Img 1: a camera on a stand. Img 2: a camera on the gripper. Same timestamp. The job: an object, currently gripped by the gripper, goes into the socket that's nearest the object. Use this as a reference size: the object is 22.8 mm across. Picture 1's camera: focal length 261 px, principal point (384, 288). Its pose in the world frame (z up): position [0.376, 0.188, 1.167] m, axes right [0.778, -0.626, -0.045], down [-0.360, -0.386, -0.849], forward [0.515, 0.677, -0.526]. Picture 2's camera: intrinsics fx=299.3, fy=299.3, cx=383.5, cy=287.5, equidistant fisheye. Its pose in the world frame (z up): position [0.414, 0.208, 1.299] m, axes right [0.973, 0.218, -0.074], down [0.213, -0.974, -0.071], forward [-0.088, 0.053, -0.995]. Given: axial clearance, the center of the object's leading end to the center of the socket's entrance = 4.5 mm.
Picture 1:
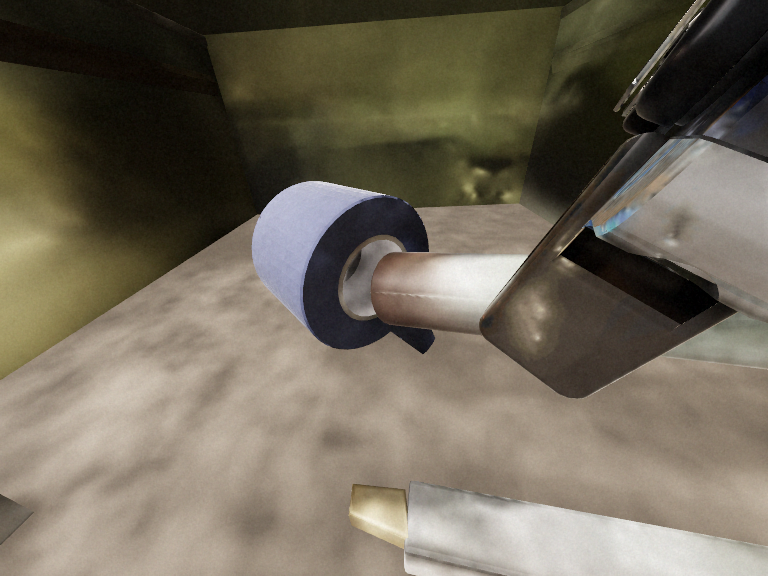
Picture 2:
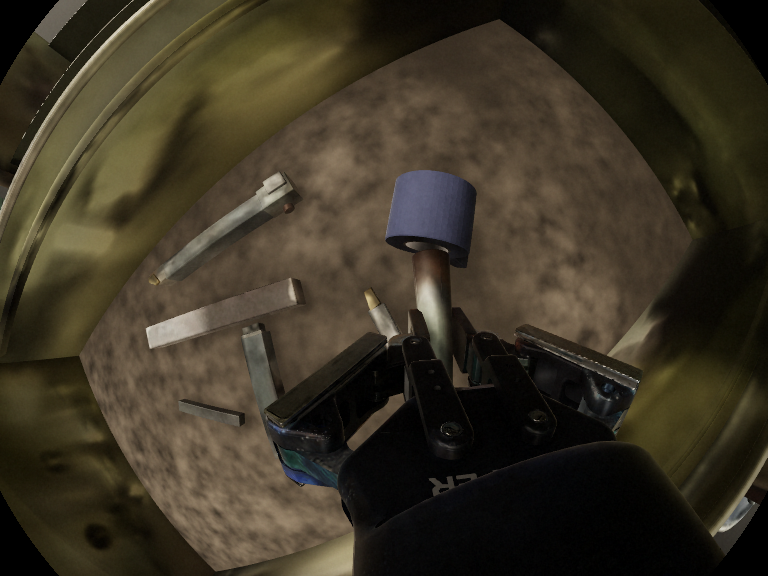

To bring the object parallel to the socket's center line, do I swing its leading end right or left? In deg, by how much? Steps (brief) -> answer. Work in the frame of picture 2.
Leading end at (430, 257)
50 mm back along its center line: (436, 341)
If it were straight, that would be at (415, 340)
The difference has a component of 19.4 px right
At about 1.76 px/mm, that's 19.4 / 1.76 = 11.0 mm
Its back end leans asin(11.0 / 50) = 13° that way, so its leading end points left
Answer: right, 13°
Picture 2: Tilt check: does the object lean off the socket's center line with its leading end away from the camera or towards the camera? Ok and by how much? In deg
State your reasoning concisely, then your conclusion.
If it were straight, the object would be seen about 79° from end-on
It's seen about 66° from end-on
Its back end leans 79 - 66 = 13° towards the camera, so its leading end points away from the camera
Answer: away, 13°
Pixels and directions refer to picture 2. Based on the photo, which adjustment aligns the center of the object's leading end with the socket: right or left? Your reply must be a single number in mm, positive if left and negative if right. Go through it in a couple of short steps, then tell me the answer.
Leading end at (430, 257), socket at (426, 247)
Gap along the axis ≈ 4.5 mm
Pushed straight in, it lands at (431, 249)
Its miss has a component of 4.9 px right
Scale that way ≈ 1.69 px/mm
Offset = 4.9 / 1.69 = 2.9 mm
Answer: 2.9
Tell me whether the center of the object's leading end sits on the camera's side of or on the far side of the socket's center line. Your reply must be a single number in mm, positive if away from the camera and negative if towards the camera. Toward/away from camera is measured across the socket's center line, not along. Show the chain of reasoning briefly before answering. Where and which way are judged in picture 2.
Picture 2: leading end at (430, 257), socket at (426, 247)
Picture 1: leading end at (394, 288), socket at (377, 279)
Let g be the gap along the axis, d the offset away from picture 2's camera, and s the offset to the right in picture 2
s ≈ 2.9 mm
In picture 2 it looks 5.0 mm out along the axis: 0.98 g + 0.21 d = 5.0
In picture 1 it looks -0.2 mm across the axis (down is positive): 0.7 d - 0.71 s = -0.2
Solving: g = 4.5 mm, d = 2.7 mm
Answer: 2.7
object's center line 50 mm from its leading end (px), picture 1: (600, 304)
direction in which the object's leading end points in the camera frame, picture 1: [-0.77, -0.06, 0.64]
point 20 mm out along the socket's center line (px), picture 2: (421, 281)
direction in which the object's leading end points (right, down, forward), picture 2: [-0.02, -0.95, 0.32]
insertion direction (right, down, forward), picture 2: [0.18, -0.98, 0.06]
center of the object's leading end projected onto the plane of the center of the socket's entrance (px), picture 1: (384, 283)
